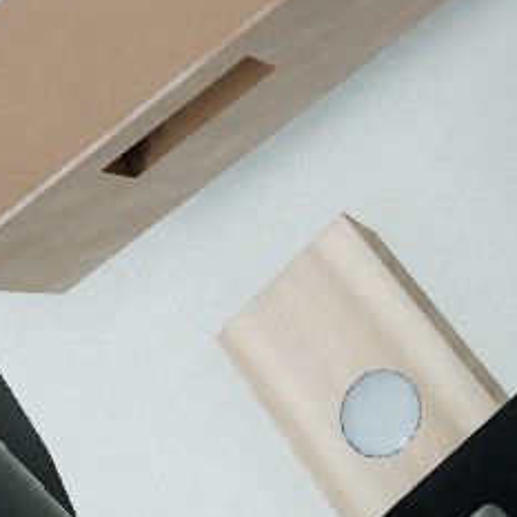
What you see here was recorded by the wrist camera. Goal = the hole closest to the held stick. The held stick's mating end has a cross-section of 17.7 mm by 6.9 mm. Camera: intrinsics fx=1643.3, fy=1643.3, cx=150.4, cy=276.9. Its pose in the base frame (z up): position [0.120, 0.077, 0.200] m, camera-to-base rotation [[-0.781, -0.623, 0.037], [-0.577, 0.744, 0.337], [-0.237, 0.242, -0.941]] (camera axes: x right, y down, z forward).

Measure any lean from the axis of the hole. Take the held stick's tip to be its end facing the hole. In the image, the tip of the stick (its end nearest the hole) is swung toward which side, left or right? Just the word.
left

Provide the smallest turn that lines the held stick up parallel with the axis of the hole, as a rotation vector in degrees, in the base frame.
[-7, -16, -9]

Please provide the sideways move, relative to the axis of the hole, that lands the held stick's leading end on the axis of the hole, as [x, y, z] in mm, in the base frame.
[-0.5, 0.6, -1.8]

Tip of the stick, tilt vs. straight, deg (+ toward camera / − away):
-18.9°

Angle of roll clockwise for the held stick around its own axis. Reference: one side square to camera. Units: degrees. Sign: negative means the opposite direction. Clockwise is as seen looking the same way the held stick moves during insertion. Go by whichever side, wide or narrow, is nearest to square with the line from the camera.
-13.8

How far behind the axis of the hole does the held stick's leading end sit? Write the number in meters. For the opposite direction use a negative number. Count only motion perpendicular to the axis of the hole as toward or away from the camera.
-0.0020

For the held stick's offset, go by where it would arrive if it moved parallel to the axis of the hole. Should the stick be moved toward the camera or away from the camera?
away from the camera

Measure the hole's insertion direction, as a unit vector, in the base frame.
[0.92, -0.24, -0.33]
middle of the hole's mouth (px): x=189, y=119
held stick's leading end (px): x=293, y=284
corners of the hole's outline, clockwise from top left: x=99, y=171, x=247, y=55, x=277, y=67, x=135, y=178
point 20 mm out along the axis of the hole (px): x=293, y=283
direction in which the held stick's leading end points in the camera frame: [-0.47, -0.68, 0.56]
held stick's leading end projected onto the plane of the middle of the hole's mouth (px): x=185, y=114
